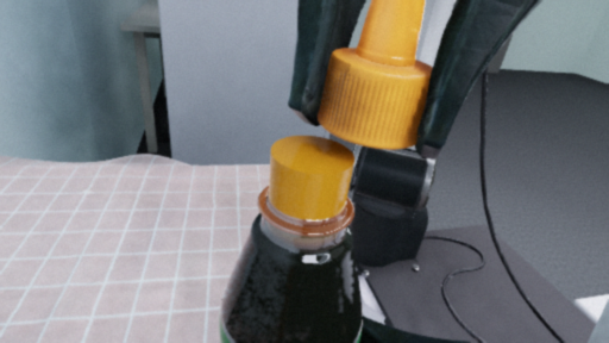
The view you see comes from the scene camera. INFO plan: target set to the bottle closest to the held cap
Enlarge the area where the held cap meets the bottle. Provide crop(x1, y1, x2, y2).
crop(240, 0, 500, 260)
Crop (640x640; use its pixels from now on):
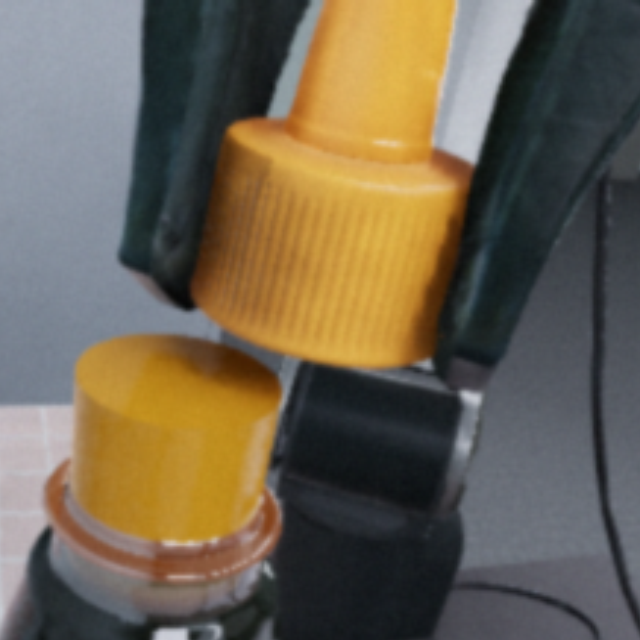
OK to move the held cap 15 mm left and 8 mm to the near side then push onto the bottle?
Yes. It's already straight, so go ahead.
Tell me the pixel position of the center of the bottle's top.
x=179, y=376
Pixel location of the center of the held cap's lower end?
x=315, y=311
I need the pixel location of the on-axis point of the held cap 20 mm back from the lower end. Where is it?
x=356, y=146
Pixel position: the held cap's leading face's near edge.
x=315, y=364
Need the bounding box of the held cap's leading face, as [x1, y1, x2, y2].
[189, 263, 444, 370]
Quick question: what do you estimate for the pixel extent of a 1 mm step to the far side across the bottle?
3.7
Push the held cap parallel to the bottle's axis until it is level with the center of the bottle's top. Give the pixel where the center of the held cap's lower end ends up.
x=303, y=370
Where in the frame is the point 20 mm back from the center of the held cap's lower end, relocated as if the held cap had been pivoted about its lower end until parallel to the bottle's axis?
x=351, y=146
